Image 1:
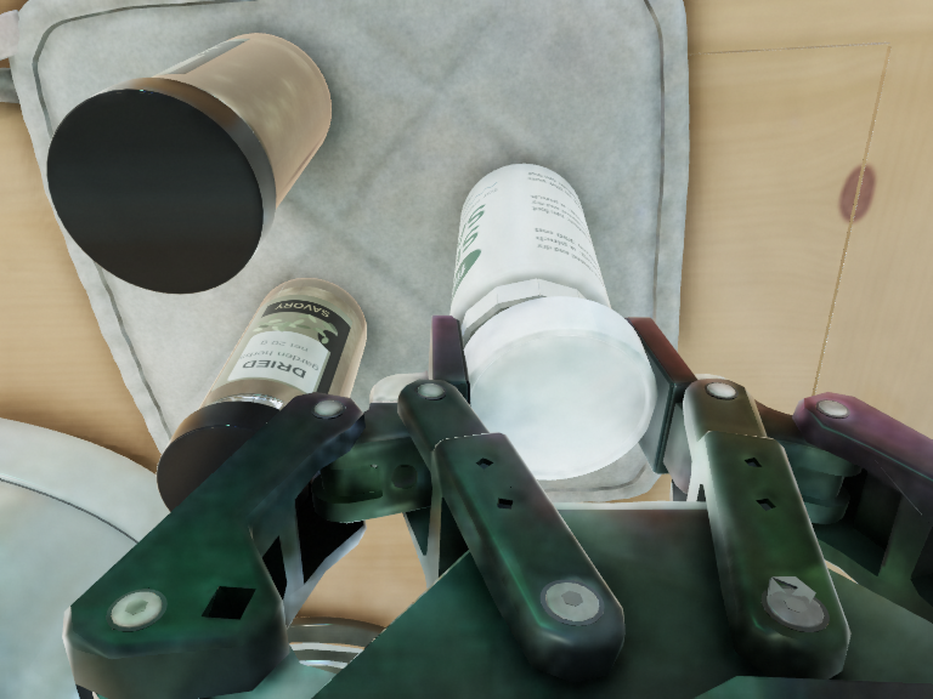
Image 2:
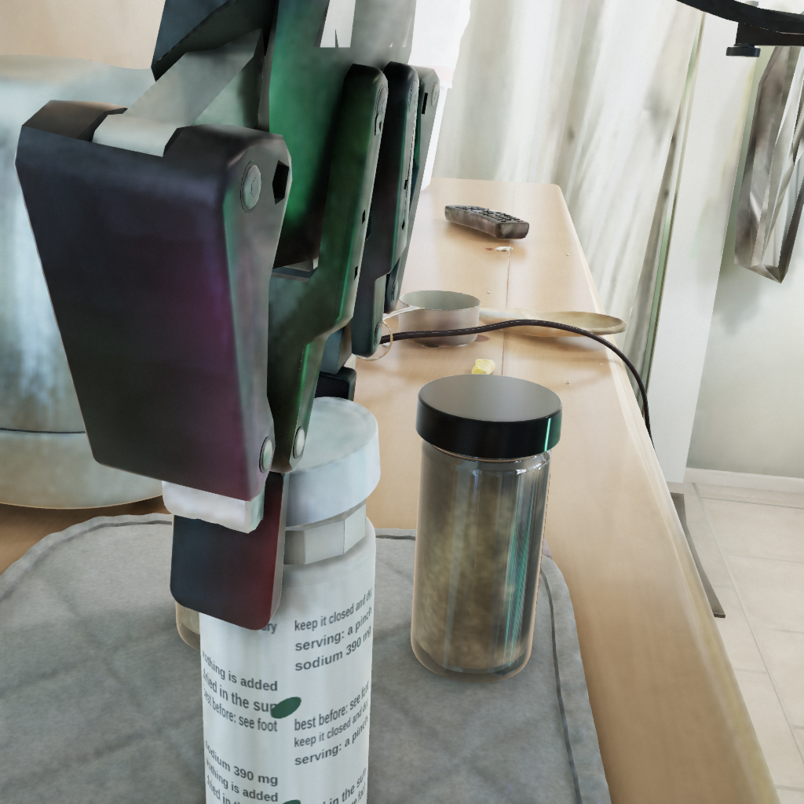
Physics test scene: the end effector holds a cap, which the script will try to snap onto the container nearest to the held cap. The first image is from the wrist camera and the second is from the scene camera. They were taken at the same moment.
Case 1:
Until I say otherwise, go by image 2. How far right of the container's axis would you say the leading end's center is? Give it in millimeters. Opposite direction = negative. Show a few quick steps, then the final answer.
Leading end at (285, 479), container at (287, 492)
Gap along the axis ≈ 4.9 mm
Pushed straight on, it lands at (285, 499)
Its miss has a component of 2.3 px left
Scale that way ≈ 4.55 px/mm
Offset = 2.3 / 4.55 = 0.5 mm
Answer: -0.5
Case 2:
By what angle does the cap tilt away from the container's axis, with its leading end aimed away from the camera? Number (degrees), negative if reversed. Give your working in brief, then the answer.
If it were straight, the cap would be seen about 65° from end-on
It's seen about 63° from end-on
Its tail end leans 65 - 63 = 2° toward the camera, so its leading end points away from the camera
Answer: +2
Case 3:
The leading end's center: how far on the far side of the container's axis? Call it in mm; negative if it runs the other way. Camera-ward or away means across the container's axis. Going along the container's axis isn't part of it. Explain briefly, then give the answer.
Image 2: leading end at (285, 479), container at (287, 492)
Image 1: leading end at (550, 375), container at (533, 365)
Let g be the gap along the axis, d the offset away from image 2's camera, and s the offset to the right in image 2
s ≈ -0.5 mm
In image 2 it looks 2.8 mm out along the axis: 0.9 g + 0.44 d = 2.8
In image 1 it looks 3.6 mm across the axis (right is positive): -0.99 d - 0.16 s = 3.6
Solving: g = 4.8 mm, d = -3.6 mm
Answer: -3.6
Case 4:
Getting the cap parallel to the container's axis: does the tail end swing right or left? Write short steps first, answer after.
Leading end at (285, 479)
10 mm back along its center line: (280, 438)
If it were straight, that would be at (285, 437)
The difference has a component of 4.3 px left
At about 4.72 px/mm, that's 4.3 / 4.72 = 0.9 mm
Its tail end leans asin(0.9 / 10) = 5° that way, so its leading end points right
Answer: Right
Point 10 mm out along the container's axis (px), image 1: (535, 390)
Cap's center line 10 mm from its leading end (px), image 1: (557, 404)
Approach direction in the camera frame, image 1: [0.02, -0.52, 0.85]
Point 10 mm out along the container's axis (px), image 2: (287, 451)
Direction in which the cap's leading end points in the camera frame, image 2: [0.04, 0.92, 0.39]
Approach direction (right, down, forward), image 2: [-0.04, 0.94, 0.34]
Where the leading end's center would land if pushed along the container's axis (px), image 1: (548, 363)
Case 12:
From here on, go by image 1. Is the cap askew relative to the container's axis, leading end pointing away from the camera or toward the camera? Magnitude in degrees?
5 deg toward
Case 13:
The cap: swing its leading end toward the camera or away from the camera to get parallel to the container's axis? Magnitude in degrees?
5 deg away
